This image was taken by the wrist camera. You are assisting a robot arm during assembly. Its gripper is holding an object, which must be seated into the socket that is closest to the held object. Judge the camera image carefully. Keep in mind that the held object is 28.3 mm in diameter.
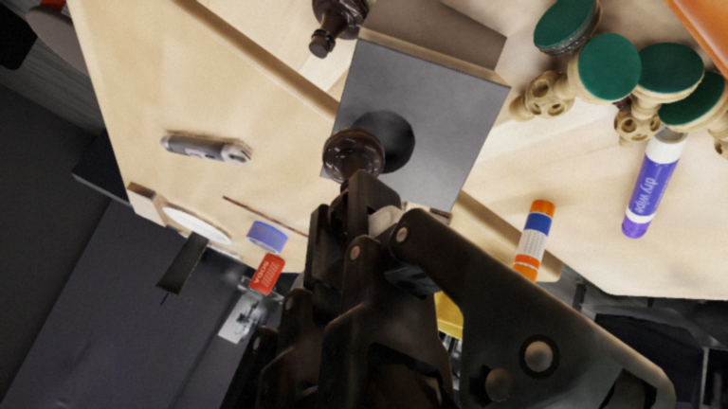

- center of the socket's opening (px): x=380, y=143
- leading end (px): x=353, y=153
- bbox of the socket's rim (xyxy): [346, 110, 414, 173]
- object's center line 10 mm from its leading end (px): x=353, y=165
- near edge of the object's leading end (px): x=354, y=125
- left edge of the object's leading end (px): x=322, y=152
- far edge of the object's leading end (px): x=352, y=177
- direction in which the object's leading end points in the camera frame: [-0.04, -0.65, 0.76]
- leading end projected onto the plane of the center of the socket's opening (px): x=354, y=142
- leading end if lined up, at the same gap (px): x=380, y=153
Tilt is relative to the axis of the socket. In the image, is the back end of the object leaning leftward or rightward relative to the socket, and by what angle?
Rightward, 4°
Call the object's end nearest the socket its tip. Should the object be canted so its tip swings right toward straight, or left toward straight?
Right
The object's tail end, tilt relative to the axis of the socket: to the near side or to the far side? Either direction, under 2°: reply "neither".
far side
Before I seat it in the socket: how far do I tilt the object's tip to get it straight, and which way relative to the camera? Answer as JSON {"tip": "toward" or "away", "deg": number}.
{"tip": "away", "deg": 10}
